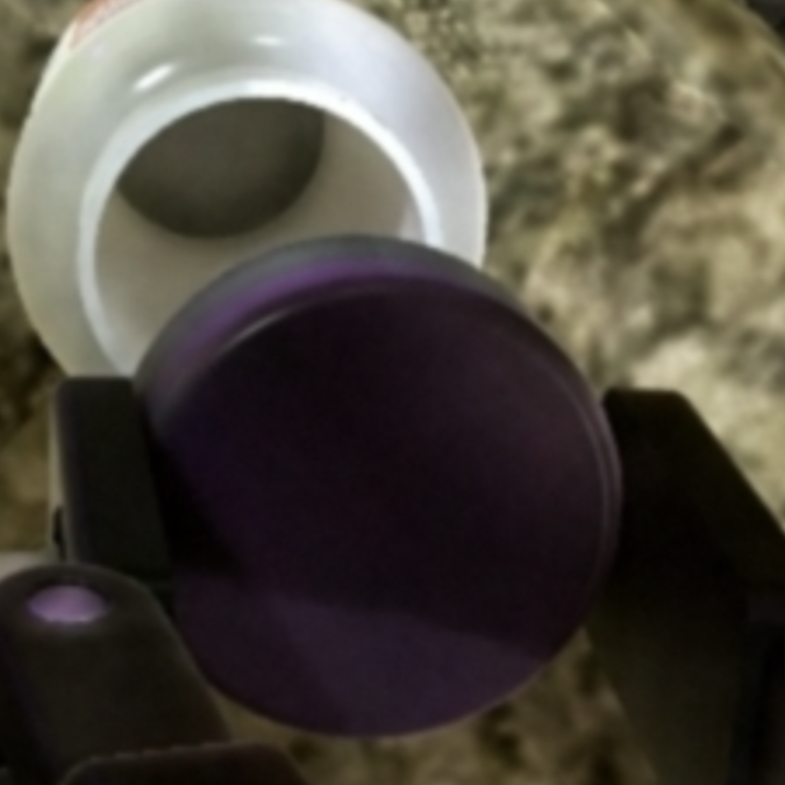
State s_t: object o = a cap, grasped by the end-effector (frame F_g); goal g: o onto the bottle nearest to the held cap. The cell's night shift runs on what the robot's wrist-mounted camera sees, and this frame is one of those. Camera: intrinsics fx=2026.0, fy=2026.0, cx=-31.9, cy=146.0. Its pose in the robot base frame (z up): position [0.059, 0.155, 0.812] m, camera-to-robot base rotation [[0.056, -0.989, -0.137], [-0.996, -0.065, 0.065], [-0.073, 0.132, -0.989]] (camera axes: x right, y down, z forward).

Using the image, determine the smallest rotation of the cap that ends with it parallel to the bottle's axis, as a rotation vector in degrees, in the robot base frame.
[-5, 5, 0]

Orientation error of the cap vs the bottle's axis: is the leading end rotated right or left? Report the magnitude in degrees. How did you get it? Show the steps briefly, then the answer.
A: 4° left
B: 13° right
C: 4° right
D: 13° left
Leading end at (345, 456)
10 mm back along its center line: (368, 502)
If it were straight, that would be at (359, 491)
The difference has a component of 9.3 px right
At about 12.58 px/mm, that's 9.3 / 12.58 = 0.7 mm
Its tail end leans asin(0.7 / 10) = 4° that way, so its leading end points left
Final answer: A

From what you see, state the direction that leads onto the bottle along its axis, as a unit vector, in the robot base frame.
[0.00, 0.00, -1.00]

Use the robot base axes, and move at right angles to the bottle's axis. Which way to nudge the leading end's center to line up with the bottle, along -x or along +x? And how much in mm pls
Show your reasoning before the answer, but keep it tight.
Move right ≈ -6.3 mm, along [0.06, -1.00, 0.00]
Move toward the bottom of the picture ≈ -13.3 mm, along [-1.00, -0.06, 0.00]
x: -6.3 × 0.06 + -13.3 × -1.0 = 12.9 mm
Final answer: +x, 12.9 mm

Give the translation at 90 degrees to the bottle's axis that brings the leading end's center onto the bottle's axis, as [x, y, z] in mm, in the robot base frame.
[12.9, 7.0, 0.0]

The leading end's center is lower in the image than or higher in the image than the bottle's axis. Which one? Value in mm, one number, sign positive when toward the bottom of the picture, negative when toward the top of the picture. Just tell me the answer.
13.3

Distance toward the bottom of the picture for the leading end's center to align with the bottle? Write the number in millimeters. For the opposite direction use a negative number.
-13.3

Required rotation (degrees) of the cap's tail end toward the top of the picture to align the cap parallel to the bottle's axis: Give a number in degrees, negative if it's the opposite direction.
5

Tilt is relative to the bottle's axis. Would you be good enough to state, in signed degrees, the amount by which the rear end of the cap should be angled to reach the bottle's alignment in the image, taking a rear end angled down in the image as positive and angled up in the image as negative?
-5°

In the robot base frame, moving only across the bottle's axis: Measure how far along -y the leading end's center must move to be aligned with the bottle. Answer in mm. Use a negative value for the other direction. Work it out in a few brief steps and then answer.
Move right ≈ -6.3 mm, along [0.06, -1.00, 0.00]
Move toward the bottom of the picture ≈ -13.3 mm, along [-1.00, -0.06, 0.00]
y: -6.3 × -1.0 + -13.3 × -0.06 = 7.1 mm
Final answer: -7.1
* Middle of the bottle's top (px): (259, 260)
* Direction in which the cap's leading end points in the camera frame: [0.00, -0.22, 0.98]

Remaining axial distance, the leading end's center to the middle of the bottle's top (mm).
Unclear from nearly end-on: roughly 3 to 23 mm. A side view would settle it.
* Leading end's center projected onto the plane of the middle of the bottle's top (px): (323, 400)
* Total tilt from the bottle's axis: 7°
